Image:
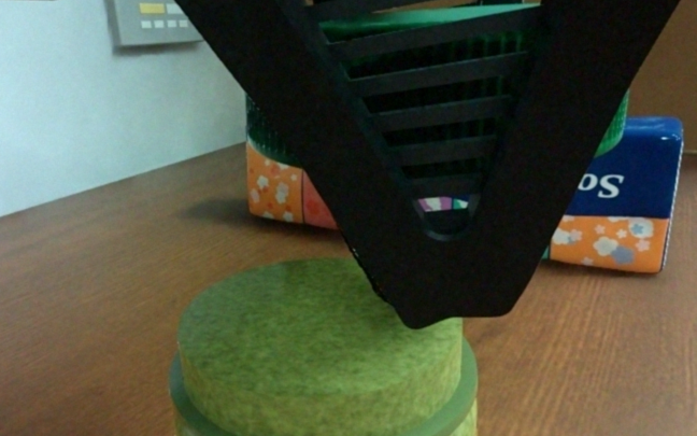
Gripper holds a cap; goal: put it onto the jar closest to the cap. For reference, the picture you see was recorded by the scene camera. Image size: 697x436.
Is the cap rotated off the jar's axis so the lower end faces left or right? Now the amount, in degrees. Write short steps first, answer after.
Lower end at [419, 126]
20 mm back along its center line: [422, 15]
If it were straight, that would be at [420, 15]
The difference has a component of 1.4 px right
At about 5.76 px/mm, that's 1.4 / 5.76 = 0.2 mm
Its rear end leans asin(0.2 / 20) = 1° that way, so its lower end points left
=> left, 1 degree

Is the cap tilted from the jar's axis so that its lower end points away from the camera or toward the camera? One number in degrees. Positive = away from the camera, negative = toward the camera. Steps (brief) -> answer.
If it were straight, the cap would be seen about 81° from end-on
It's seen about 77° from end-on
Its rear end leans 81 - 77 = 4° toward the camera, so its lower end points away from the camera
=> 4

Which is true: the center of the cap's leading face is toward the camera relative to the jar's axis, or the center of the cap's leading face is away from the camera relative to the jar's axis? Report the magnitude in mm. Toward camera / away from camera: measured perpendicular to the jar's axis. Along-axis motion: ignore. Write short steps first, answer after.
Lower end at [419, 126], jar at [316, 309]
Gap along the axis ≈ 36.9 mm
Pushed straight on, it lands at [418, 299]
Its miss has a component of 9.5 px away from the camera
Scale that way ≈ 2.23 px/mm
Offset = 9.5 / 2.23 = 4.3 mm
=> away, 4.3 mm
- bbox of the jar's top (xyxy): [177, 255, 462, 398]
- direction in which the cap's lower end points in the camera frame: [0.07, 0.93, 0.37]
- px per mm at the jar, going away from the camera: 2.3
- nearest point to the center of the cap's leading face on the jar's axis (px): [306, 136]
